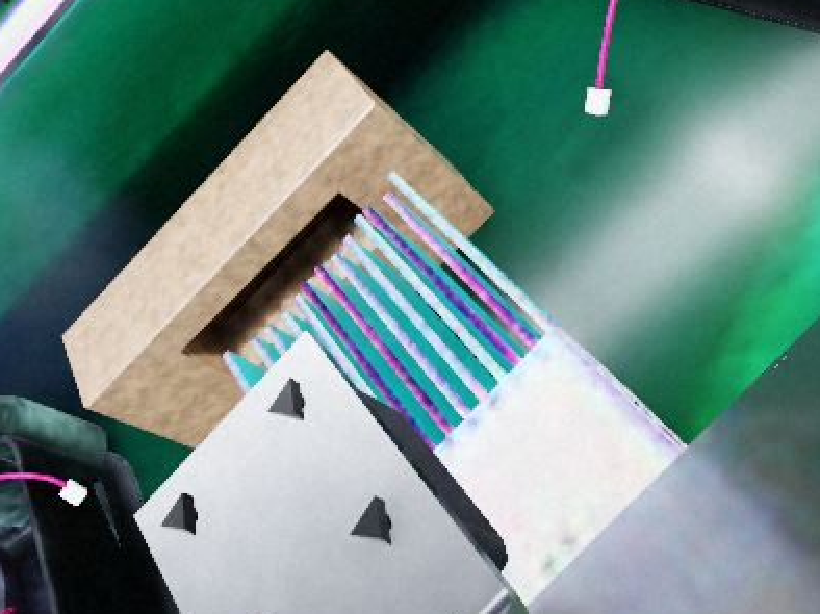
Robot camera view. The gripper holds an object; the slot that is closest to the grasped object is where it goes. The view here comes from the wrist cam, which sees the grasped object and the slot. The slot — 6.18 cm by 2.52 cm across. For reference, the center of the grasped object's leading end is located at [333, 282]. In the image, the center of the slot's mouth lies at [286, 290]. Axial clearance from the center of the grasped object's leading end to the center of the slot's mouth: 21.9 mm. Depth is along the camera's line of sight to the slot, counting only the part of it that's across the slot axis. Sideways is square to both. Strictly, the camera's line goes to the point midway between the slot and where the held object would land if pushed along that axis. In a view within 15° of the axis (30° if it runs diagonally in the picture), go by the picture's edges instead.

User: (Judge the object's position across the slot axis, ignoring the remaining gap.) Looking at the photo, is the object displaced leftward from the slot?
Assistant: No

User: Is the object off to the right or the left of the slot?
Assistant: It's off to the right.

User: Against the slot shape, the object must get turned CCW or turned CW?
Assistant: CCW

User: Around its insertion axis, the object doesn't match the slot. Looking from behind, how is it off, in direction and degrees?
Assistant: Clockwise by 2°

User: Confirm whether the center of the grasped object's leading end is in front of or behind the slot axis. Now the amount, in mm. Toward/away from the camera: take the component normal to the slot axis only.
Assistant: in front, 15.7 mm

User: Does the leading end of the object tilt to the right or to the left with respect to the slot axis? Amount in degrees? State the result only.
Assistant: left, 4°

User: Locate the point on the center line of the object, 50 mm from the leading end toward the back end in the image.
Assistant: [440, 415]

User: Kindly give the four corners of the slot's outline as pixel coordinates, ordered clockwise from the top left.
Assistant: [336, 189], [391, 231], [242, 381], [179, 352]

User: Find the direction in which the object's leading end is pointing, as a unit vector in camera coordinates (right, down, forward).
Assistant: [-0.47, -0.56, 0.68]

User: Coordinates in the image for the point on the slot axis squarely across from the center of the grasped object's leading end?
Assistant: [317, 342]

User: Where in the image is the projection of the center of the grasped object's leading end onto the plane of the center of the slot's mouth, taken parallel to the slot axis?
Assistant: [300, 232]
